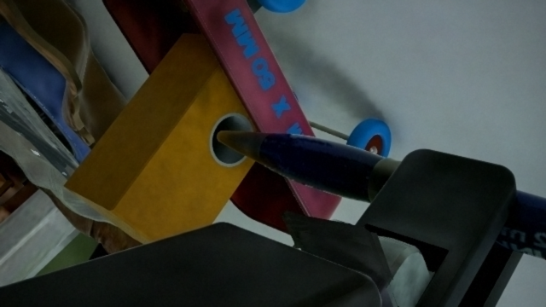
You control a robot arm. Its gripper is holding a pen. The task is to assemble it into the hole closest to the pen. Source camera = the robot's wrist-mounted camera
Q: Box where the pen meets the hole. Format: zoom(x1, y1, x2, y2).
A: zoom(140, 60, 330, 250)
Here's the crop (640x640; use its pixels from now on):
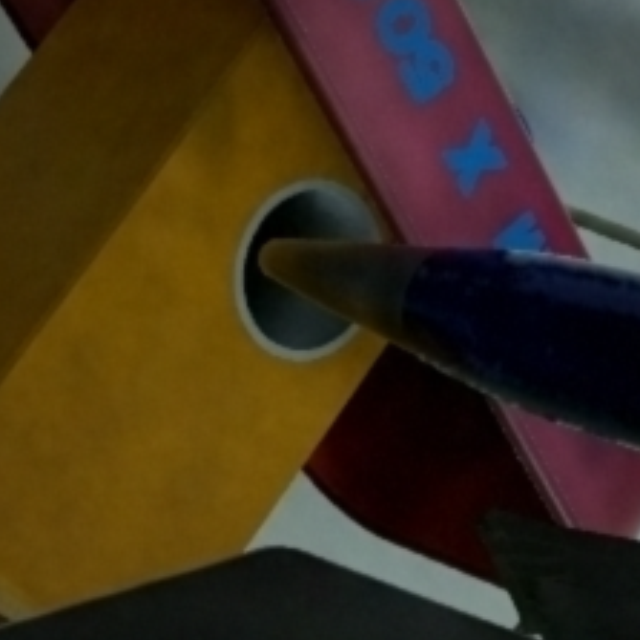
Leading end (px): (268, 256)
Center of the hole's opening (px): (310, 270)
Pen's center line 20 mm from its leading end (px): (455, 308)
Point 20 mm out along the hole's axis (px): (466, 312)
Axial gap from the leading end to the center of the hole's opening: 5.9 mm
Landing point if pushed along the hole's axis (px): (226, 244)

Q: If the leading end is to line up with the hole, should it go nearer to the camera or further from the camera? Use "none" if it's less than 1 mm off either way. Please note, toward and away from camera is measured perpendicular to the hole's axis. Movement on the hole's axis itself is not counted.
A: Further

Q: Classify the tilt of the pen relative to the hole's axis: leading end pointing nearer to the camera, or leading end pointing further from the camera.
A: Nearer

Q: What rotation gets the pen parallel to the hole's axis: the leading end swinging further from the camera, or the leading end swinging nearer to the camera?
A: Further
